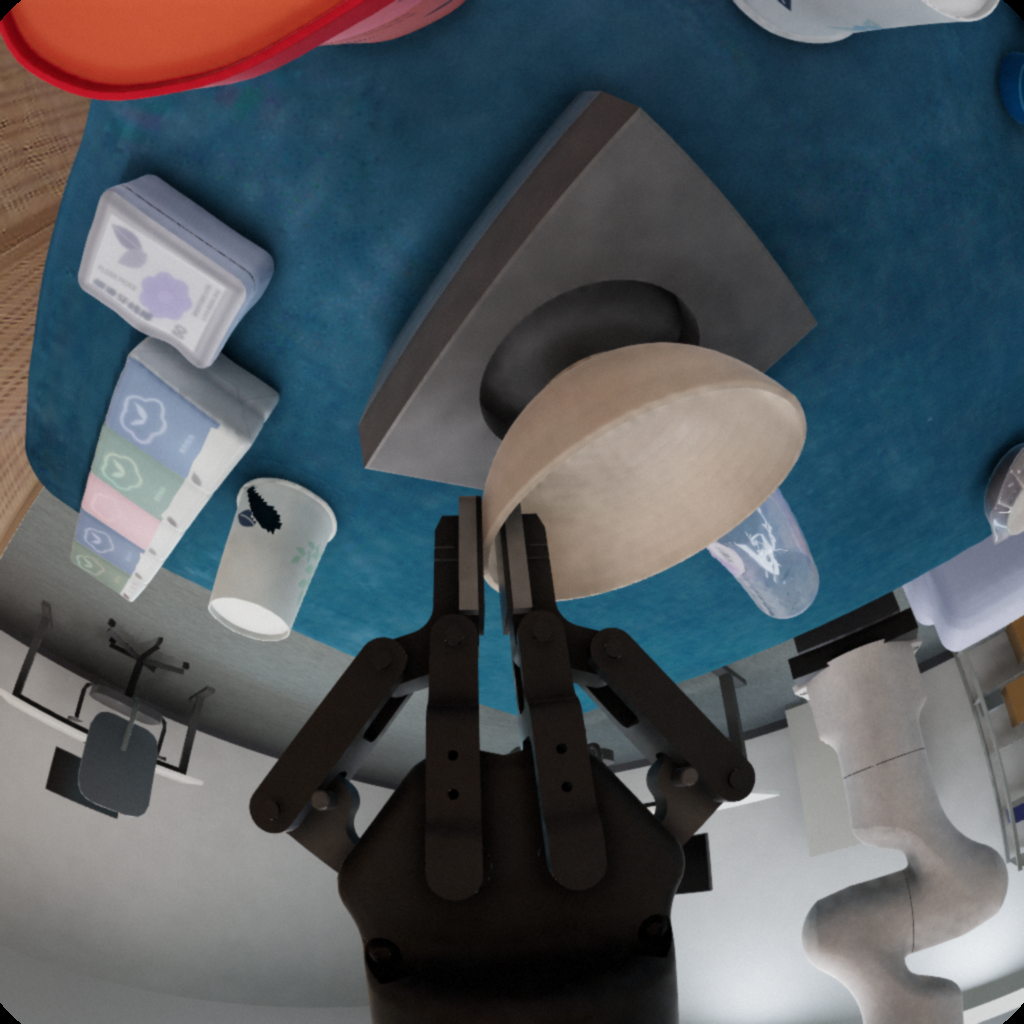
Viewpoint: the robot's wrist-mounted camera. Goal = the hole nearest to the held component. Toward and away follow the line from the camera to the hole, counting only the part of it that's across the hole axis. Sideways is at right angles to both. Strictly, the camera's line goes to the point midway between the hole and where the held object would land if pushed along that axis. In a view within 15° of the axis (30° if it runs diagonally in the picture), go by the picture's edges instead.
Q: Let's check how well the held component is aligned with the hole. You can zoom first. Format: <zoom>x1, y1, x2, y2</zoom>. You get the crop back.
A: <zoom>350, 180, 790, 620</zoom>
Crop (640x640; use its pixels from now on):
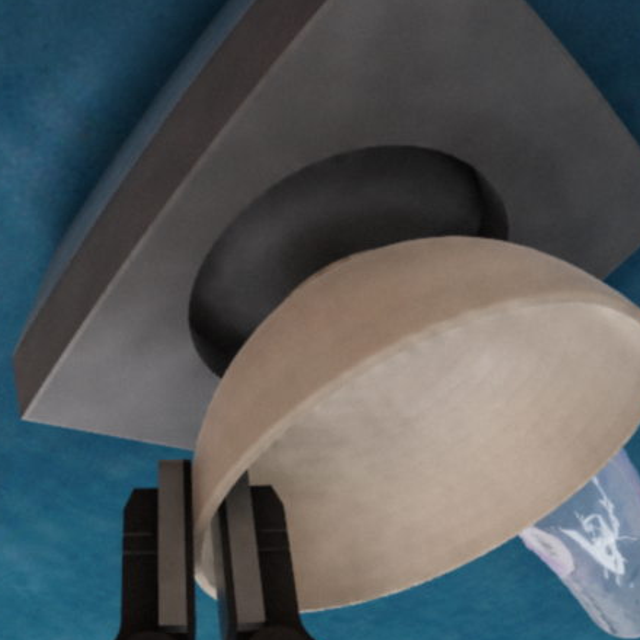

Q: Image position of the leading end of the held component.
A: (362,326)

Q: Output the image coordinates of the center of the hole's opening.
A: (358,287)

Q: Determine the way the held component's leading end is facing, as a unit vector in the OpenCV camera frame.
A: [-0.30, -0.81, 0.50]

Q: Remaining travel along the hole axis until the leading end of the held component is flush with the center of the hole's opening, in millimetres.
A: 1.0 mm

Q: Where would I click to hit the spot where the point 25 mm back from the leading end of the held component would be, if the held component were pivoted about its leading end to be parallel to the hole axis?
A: (401,397)

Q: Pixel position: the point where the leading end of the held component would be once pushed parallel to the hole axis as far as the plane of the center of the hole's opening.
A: (360,323)

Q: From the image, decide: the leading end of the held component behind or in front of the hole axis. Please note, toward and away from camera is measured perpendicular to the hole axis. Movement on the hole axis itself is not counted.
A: Behind

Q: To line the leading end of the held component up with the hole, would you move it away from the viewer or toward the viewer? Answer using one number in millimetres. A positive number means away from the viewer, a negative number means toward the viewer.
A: -13.6

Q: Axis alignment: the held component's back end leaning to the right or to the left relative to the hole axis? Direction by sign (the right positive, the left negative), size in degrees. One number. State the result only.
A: 0.9
